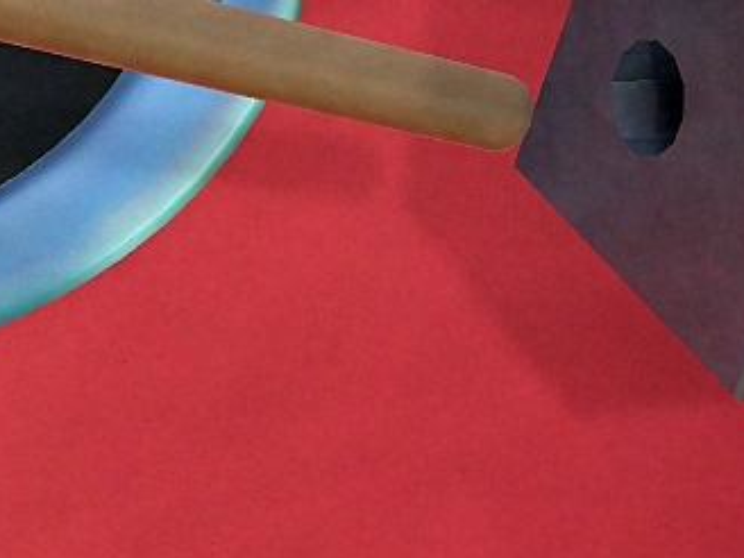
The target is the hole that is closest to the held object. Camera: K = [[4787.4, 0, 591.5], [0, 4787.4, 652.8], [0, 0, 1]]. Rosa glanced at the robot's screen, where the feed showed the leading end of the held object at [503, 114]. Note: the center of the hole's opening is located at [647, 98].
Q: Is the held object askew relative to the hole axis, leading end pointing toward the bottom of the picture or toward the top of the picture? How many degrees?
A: 9° down
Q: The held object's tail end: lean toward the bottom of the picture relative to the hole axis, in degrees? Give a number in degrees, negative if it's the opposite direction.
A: -9
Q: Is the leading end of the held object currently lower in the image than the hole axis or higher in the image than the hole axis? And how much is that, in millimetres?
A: 1.0 mm lower
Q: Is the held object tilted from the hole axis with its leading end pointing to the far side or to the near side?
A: far side
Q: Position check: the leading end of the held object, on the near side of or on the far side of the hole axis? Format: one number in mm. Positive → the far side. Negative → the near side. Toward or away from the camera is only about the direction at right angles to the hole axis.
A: 8.9
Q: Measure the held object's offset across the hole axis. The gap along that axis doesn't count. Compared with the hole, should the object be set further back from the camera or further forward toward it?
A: Further forward
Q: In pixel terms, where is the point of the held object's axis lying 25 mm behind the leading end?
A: [328, 72]
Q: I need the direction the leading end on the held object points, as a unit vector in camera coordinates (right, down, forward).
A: [0.55, 0.04, 0.83]
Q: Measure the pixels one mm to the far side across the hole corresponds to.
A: 7.3
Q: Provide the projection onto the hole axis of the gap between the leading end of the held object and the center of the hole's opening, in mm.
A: 8.7
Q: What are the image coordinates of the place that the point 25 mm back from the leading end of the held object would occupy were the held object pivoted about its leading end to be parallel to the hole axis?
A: [259, 121]
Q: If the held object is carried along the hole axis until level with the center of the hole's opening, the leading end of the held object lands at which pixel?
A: [584, 112]
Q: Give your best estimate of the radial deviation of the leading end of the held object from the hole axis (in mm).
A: 8.9
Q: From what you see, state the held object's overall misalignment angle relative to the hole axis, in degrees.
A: 21
